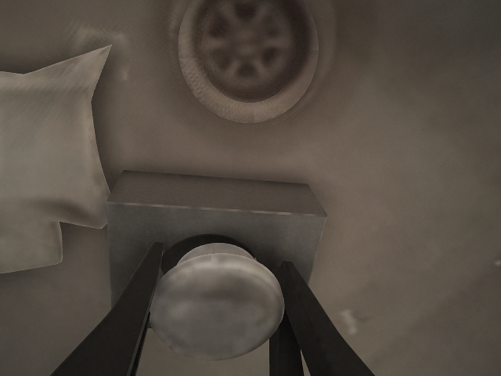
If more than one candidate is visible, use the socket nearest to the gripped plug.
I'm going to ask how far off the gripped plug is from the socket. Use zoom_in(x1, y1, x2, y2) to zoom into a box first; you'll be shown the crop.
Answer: zoom_in(120, 150, 340, 370)
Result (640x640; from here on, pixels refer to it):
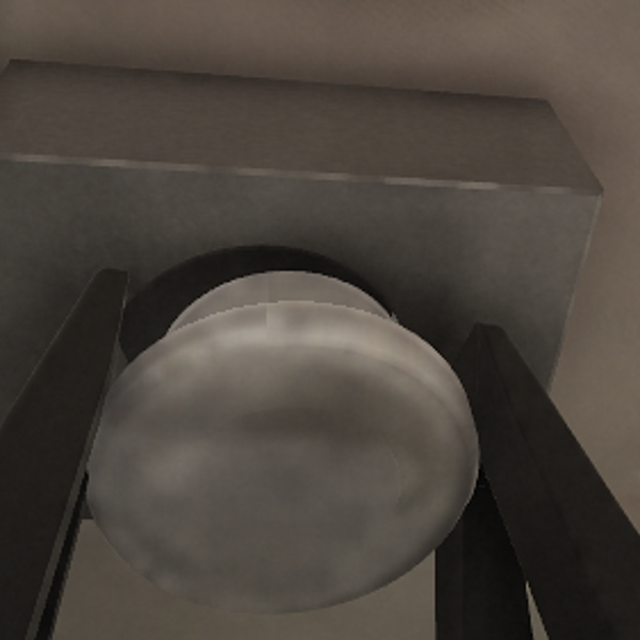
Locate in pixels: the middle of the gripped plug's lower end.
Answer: (282, 372)
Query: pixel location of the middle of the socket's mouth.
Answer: (256, 370)
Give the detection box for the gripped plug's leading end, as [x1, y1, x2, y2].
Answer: [153, 269, 407, 465]
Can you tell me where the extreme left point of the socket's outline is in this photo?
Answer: (103, 380)
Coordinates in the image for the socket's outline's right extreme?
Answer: (404, 360)
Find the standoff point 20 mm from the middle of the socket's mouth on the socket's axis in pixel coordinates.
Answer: (259, 494)
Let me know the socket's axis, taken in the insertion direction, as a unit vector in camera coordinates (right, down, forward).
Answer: [-0.12, -0.44, 0.89]
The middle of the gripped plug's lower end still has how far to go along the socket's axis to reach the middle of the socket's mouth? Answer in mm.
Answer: 4.1 mm
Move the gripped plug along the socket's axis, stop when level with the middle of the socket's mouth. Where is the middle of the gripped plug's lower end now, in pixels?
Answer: (281, 350)
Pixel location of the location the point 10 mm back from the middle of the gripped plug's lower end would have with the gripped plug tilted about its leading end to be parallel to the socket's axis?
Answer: (285, 432)
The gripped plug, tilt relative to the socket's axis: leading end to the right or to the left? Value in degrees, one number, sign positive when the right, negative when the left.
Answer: 0
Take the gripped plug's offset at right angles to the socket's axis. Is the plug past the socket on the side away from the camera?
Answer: No
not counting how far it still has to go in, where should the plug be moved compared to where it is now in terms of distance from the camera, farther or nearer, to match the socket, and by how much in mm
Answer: farther, 2.9 mm
